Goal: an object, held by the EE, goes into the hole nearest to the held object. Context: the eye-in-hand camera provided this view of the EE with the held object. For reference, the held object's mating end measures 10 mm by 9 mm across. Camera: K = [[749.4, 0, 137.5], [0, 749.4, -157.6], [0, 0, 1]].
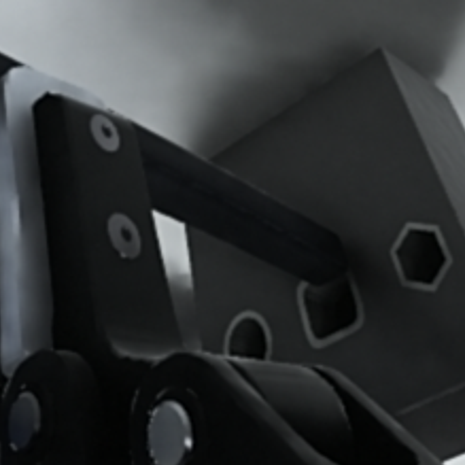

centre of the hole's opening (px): (329, 303)
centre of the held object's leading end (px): (327, 260)
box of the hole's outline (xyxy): [299, 263, 361, 344]
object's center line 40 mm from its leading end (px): (202, 201)
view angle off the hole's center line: 37°
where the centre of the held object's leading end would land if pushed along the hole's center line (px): (331, 261)
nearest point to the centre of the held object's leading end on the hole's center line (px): (325, 301)
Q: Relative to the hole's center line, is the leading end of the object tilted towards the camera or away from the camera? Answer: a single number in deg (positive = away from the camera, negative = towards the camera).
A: +1
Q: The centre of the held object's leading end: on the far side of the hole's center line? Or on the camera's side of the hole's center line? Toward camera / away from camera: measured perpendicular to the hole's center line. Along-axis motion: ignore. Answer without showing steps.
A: far side
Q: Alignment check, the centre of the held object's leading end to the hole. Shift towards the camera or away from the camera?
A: towards
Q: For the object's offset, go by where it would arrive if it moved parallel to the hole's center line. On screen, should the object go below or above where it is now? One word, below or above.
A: below
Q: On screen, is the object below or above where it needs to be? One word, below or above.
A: above
